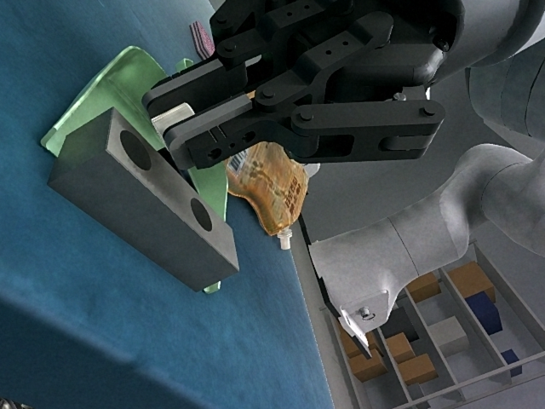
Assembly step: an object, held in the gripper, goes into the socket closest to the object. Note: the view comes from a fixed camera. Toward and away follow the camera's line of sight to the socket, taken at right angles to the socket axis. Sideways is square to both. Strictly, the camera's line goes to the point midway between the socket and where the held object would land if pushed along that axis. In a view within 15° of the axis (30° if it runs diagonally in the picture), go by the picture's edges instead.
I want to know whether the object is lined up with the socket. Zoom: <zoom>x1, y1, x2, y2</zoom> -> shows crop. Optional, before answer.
<zoom>90, 110, 190, 210</zoom>
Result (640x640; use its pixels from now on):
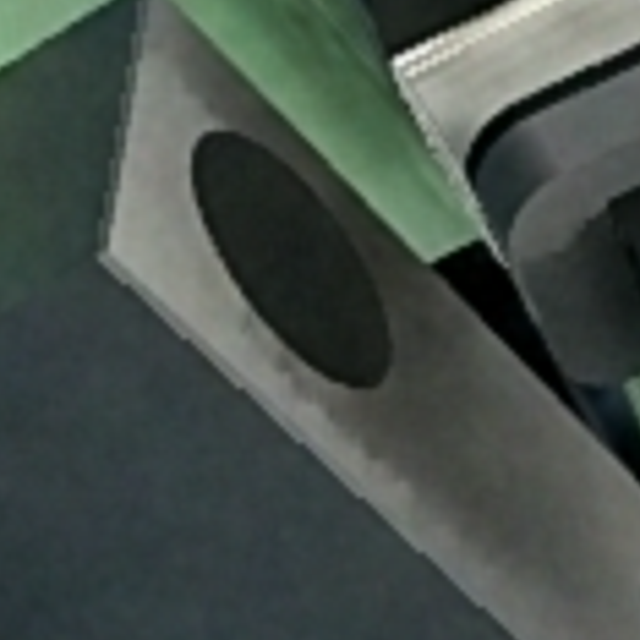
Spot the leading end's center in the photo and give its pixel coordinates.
(452, 173)
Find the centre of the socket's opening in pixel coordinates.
(295, 260)
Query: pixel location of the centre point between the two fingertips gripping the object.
(553, 112)
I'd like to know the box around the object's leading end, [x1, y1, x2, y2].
[389, 62, 516, 280]
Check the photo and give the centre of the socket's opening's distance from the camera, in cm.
17.4 cm
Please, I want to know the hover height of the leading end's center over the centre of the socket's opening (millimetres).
12 mm
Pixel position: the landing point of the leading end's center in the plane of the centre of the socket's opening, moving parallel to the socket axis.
(301, 262)
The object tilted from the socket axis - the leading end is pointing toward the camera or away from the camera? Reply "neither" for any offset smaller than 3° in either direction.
toward
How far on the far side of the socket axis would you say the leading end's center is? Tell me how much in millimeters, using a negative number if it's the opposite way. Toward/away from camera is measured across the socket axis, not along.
+1
